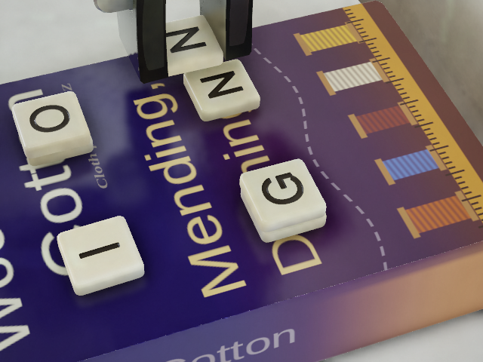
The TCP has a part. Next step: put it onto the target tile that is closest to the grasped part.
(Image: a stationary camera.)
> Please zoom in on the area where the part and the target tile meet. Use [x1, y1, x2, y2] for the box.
[50, 0, 310, 260]
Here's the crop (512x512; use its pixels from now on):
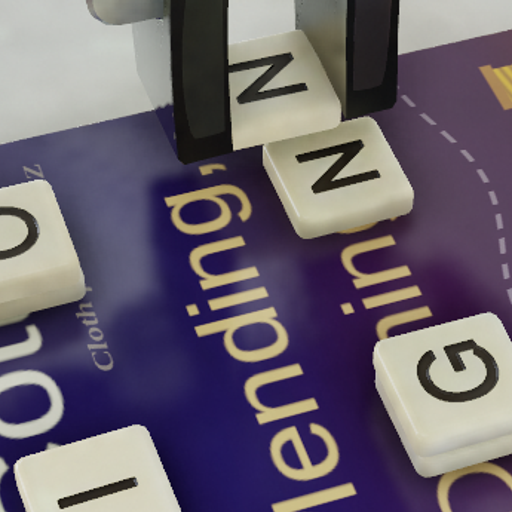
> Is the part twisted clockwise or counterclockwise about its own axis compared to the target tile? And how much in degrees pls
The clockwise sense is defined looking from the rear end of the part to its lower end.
clockwise, 1°
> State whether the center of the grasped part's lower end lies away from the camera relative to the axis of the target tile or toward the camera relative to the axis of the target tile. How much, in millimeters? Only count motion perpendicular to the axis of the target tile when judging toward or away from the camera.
away, 8.0 mm
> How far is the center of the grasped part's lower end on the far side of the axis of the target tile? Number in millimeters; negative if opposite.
+8.0
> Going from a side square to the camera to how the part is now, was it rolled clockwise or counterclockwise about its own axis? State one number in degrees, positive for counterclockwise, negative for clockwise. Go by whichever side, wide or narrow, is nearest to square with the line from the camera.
+17
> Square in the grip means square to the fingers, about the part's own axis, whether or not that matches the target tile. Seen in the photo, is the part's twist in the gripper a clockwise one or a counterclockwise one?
It's a clockwise twist.
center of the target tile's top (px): [337, 165]
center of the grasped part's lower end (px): [265, 98]
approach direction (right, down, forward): [-0.04, 0.63, 0.77]
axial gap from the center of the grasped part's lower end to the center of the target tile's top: 6.7 mm
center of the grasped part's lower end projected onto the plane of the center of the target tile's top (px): [265, 129]
